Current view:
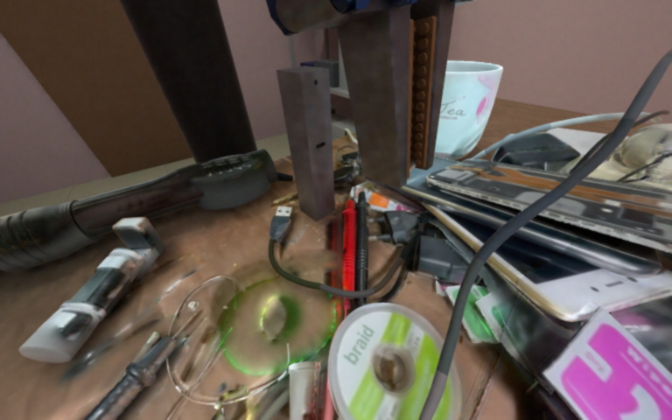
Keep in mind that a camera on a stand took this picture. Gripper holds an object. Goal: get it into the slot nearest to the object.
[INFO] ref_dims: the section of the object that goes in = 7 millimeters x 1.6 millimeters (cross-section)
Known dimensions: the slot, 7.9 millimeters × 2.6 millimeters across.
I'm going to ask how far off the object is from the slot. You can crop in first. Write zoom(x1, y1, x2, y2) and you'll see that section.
zoom(280, 110, 380, 210)
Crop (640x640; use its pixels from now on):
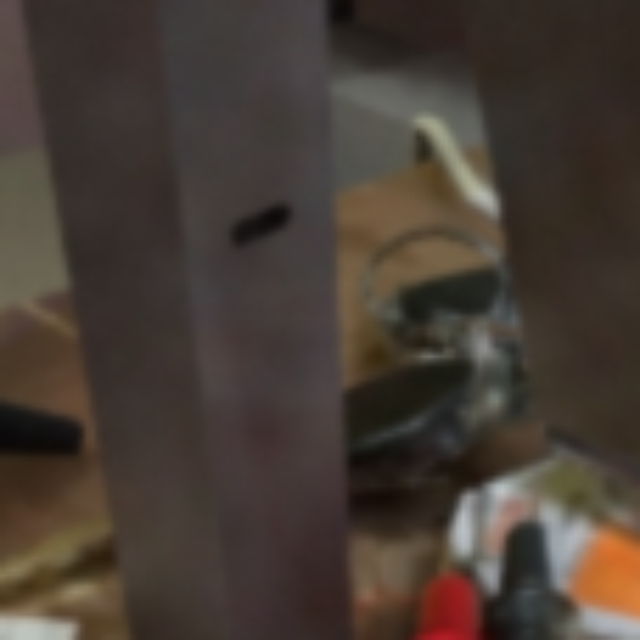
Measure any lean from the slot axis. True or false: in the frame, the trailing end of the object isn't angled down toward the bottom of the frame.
True
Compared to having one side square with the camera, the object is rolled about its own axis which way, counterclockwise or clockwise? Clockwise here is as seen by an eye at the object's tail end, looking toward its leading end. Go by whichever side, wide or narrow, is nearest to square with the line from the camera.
counterclockwise
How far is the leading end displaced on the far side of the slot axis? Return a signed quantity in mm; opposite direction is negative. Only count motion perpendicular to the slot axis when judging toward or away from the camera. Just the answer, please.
-2.8
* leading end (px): (506, 314)
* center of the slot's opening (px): (261, 224)
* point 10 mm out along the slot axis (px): (331, 252)
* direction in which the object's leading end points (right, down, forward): [-0.67, -0.25, 0.70]
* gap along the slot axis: 33.6 mm
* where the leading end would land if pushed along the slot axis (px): (245, 209)
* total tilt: 13°
